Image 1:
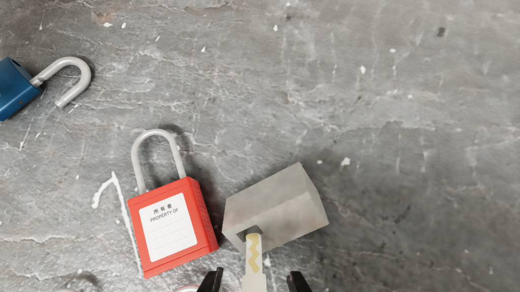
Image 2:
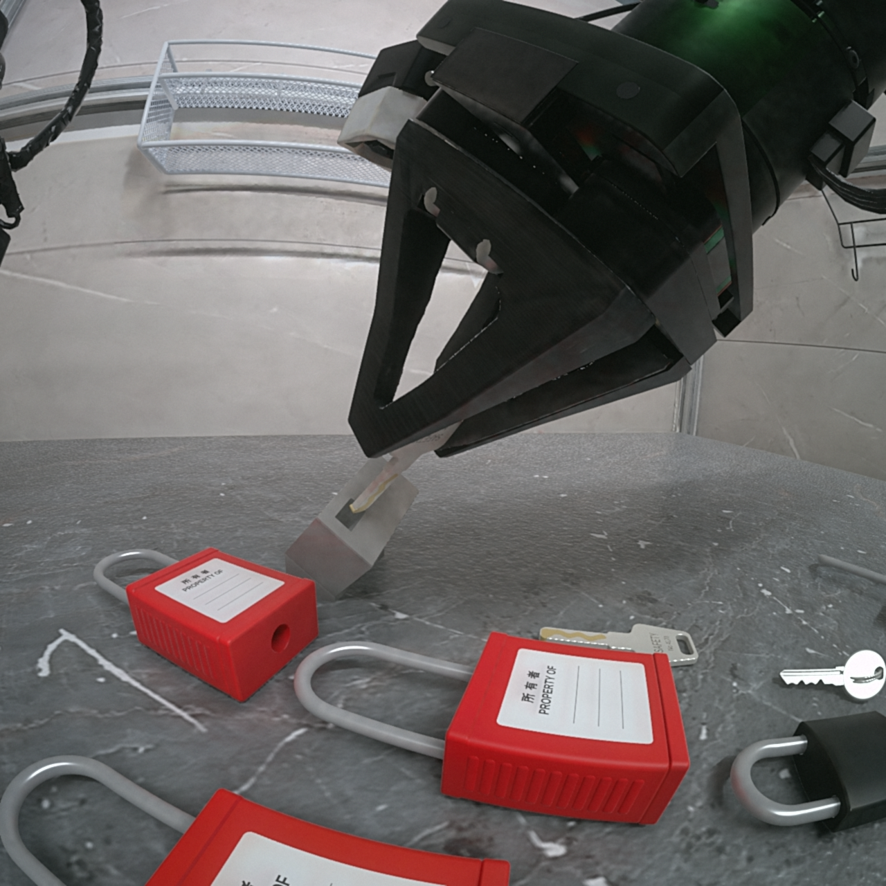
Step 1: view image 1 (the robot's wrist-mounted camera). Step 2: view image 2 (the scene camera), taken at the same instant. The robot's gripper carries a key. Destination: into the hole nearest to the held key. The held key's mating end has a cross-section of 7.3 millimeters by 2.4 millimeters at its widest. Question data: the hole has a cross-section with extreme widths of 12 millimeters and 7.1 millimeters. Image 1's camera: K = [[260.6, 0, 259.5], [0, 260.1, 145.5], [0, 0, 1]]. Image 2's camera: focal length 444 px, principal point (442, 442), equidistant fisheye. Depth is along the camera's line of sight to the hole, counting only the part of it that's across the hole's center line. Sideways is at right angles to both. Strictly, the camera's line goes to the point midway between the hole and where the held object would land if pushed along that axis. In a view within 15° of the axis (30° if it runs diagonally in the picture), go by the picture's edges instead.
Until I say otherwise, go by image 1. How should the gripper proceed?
Roll the key 27° counterclockwise, as seen from its tail end. Move the key 1.8 mm left. Then push it straight in.
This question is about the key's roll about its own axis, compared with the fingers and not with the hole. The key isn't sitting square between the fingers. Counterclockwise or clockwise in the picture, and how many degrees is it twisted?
Counterclockwise, 5°
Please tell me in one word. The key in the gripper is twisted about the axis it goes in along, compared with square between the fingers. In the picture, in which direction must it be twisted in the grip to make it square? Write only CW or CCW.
CW
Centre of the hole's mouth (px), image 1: (249, 233)
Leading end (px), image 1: (253, 234)
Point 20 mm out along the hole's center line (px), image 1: (249, 269)
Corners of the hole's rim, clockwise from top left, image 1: (235, 234), (256, 224), (263, 233), (243, 242)
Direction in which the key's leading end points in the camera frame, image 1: [-0.02, -0.44, 0.90]
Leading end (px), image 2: (356, 509)
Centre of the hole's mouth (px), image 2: (351, 514)
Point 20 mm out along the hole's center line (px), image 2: (384, 480)
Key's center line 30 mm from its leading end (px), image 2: (407, 454)
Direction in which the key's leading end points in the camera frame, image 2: [-0.61, 0.62, 0.49]
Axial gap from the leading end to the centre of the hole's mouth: 1.3 mm
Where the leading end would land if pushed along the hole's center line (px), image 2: (354, 511)
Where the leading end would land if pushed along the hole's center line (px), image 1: (253, 232)
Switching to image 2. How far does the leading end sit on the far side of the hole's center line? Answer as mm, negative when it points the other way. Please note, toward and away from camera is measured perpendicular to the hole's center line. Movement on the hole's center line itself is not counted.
+1.9
